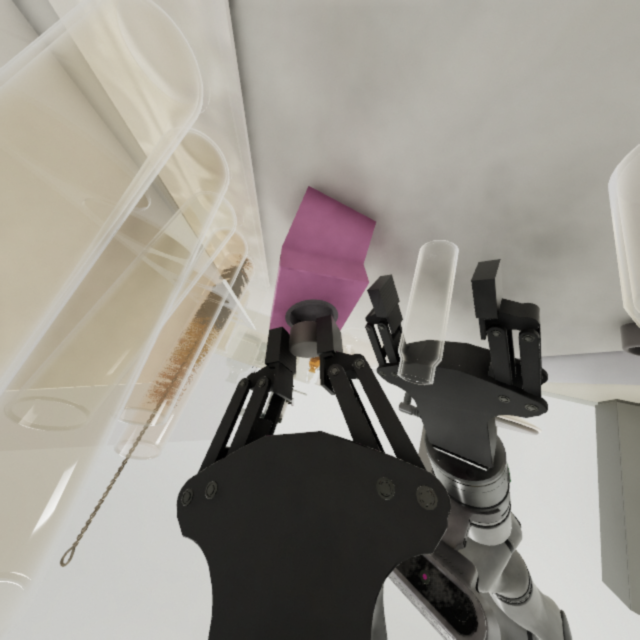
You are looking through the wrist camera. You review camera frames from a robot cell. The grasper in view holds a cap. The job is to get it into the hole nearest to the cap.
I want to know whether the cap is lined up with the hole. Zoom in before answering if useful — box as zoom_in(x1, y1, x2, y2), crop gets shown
zoom_in(240, 270, 350, 380)
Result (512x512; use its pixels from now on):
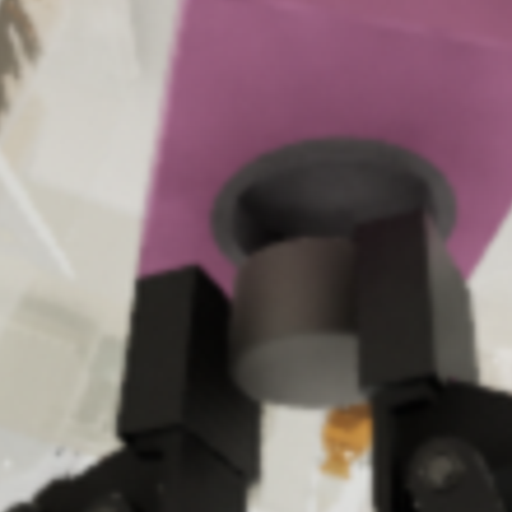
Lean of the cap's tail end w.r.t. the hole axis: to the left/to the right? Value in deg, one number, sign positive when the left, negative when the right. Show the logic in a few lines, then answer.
Leading end at (318, 281)
10 mm back along its center line: (319, 357)
If it were straight, that would be at (321, 353)
The difference has a component of 2.3 px to the left
At about 8.87 px/mm, that's 2.3 / 8.87 = 0.3 mm
Its tail end leans asin(0.3 / 10) = 2° that way, so its leading end points to the right
Answer: +2
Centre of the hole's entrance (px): (334, 223)
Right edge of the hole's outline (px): (438, 218)
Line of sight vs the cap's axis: 59°
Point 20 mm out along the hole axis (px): (342, 361)
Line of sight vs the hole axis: 51°
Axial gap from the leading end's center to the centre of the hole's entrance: 8.8 mm
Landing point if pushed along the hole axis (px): (315, 224)
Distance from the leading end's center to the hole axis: 2.4 mm
